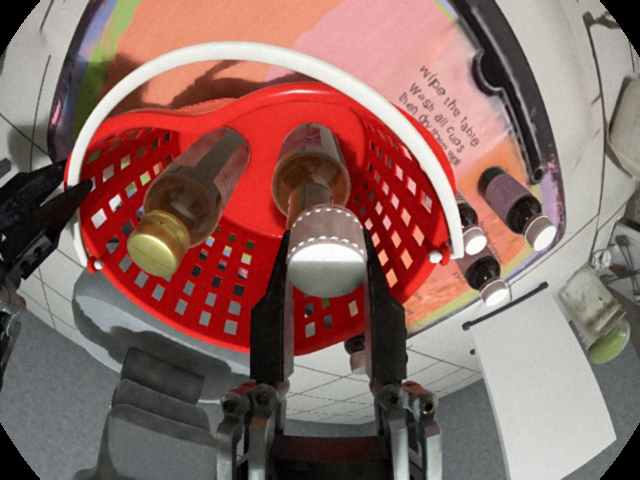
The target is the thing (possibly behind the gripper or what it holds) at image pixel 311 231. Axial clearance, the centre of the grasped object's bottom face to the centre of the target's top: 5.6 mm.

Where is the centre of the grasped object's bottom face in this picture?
(327, 232)
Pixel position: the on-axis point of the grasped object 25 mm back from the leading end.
(326, 273)
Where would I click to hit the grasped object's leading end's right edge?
(361, 231)
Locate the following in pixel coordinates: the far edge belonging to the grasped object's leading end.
(327, 257)
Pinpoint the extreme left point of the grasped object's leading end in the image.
(293, 232)
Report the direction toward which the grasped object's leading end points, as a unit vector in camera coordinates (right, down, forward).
[0.03, -0.64, 0.77]
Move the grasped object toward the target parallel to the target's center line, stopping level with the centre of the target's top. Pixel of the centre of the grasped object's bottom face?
(326, 224)
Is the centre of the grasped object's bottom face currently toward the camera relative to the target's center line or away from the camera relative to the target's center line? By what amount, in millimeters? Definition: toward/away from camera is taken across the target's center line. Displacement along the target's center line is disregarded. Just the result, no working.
Toward, 3 mm
